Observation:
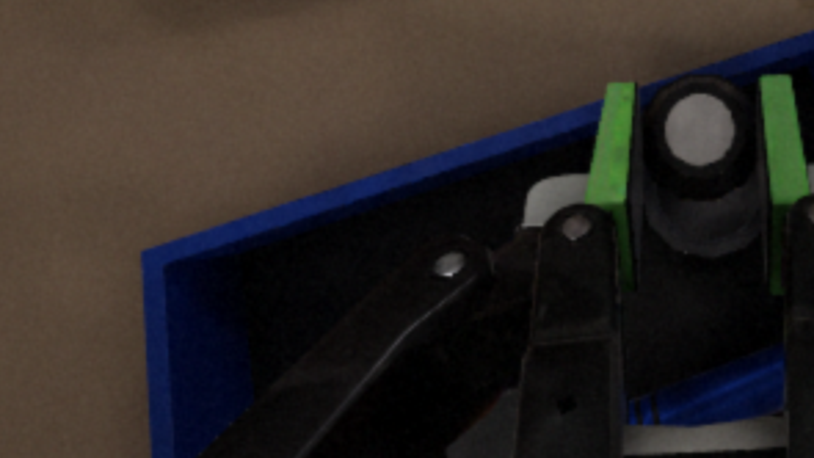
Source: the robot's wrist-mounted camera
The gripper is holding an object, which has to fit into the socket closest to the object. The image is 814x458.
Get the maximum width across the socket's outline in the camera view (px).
119
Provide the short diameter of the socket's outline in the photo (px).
111
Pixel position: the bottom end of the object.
(701, 142)
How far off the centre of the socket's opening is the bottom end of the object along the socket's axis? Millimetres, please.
Hard to tell when looking along the axis: probably 10 to 31 mm. A side view would settle it.
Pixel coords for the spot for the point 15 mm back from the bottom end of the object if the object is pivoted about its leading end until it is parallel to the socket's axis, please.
(700, 139)
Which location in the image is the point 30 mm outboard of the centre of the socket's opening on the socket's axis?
(706, 183)
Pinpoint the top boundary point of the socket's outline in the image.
(708, 124)
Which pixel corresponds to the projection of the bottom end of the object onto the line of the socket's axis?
(707, 183)
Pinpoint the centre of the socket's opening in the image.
(708, 182)
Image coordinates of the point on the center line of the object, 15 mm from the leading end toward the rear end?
(700, 134)
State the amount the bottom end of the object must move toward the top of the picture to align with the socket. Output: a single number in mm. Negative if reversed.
-9.7
